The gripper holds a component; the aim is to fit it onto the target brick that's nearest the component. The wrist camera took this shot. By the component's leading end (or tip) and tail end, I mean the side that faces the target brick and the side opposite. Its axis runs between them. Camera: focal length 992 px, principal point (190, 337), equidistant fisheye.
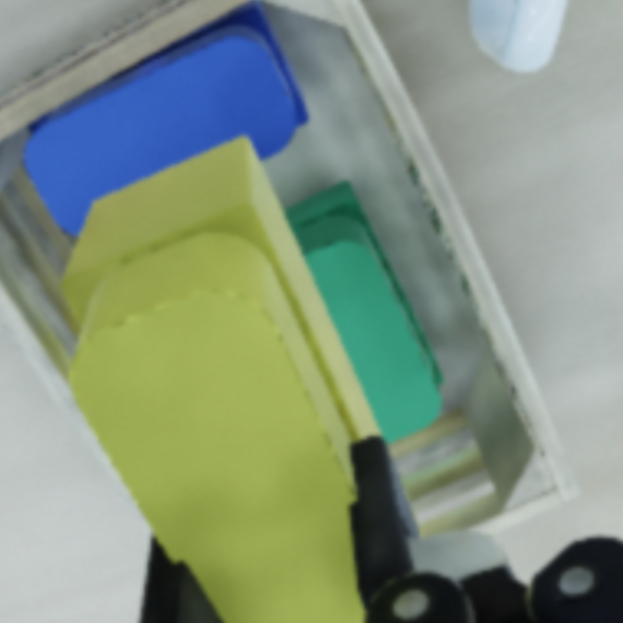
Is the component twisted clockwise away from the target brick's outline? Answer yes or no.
Yes

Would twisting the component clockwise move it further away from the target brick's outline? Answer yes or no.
Yes

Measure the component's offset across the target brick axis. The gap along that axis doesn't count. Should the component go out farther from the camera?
Yes

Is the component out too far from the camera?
No

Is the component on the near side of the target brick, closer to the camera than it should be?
Yes

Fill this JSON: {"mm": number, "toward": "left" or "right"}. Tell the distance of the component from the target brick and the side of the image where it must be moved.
{"mm": 20.4, "toward": "right"}

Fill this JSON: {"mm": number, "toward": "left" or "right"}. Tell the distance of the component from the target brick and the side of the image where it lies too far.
{"mm": 20.4, "toward": "left"}

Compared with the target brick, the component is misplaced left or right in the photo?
Left
